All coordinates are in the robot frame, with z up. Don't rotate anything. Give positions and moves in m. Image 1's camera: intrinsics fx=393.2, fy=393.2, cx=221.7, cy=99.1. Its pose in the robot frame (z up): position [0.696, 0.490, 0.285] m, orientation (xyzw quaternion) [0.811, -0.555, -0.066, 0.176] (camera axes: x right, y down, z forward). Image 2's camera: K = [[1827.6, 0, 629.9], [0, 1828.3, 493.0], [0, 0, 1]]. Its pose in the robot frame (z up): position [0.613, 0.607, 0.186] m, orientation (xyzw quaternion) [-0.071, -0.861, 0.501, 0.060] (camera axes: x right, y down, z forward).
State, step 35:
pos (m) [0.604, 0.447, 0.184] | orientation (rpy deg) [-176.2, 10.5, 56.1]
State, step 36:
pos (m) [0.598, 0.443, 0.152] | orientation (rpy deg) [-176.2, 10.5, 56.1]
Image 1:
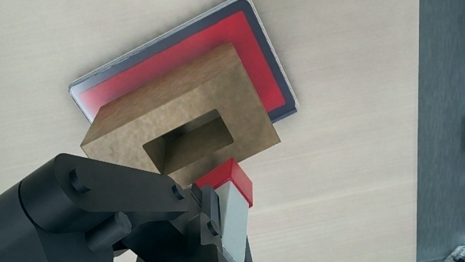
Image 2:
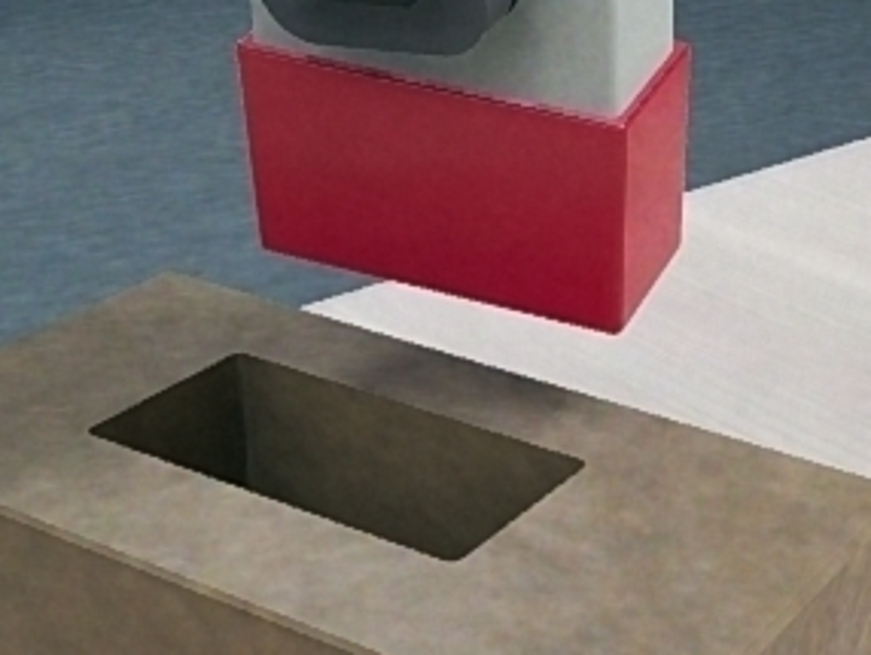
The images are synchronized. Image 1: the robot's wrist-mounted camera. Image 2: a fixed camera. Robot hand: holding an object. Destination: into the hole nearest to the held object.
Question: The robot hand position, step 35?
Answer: [0.604, 0.447, 0.184]
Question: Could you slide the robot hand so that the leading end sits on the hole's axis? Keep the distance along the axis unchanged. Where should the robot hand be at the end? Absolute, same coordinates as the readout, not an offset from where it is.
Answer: [0.613, 0.461, 0.152]
